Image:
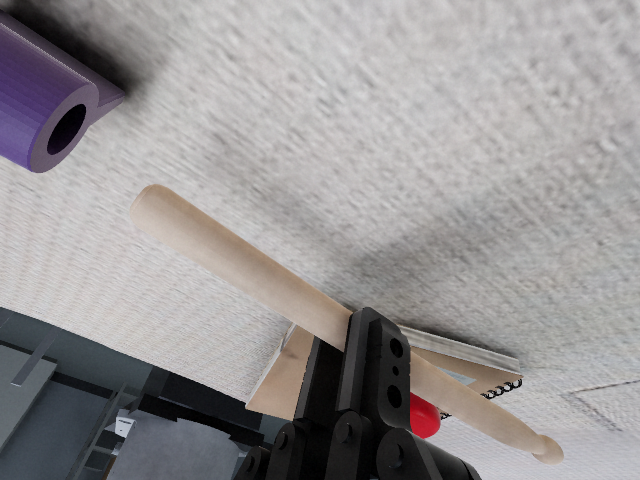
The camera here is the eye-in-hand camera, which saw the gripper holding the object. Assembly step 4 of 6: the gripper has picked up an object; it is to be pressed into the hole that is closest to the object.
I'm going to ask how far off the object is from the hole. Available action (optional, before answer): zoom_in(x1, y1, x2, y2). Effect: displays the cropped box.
zoom_in(0, 80, 320, 400)
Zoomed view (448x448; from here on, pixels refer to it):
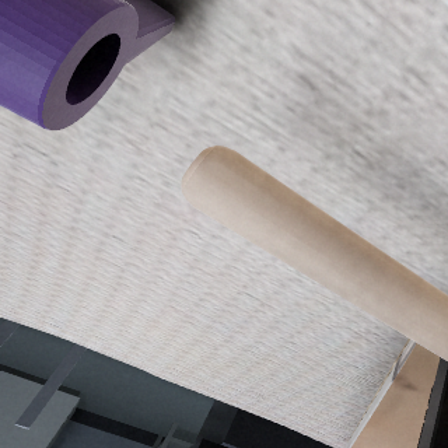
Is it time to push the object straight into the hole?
Not yet. Swing the object's rear end 3° up in the image, pivoting on its leading end. Shift the object 0.68 cm up in the image. Then guide it straight in.
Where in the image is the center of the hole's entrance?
(94, 69)
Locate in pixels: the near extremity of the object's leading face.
(189, 163)
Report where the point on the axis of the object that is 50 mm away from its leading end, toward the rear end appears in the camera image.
(382, 282)
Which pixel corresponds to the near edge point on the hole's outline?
(80, 59)
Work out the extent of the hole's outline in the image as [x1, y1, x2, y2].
[65, 33, 120, 104]
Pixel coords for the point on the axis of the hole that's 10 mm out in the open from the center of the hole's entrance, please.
(145, 99)
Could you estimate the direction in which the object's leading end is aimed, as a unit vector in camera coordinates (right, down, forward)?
[-0.76, -0.55, -0.35]
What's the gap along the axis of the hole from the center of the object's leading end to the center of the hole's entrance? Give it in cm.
2.38 cm
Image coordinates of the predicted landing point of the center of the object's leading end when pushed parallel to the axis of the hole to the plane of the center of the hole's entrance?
(74, 98)
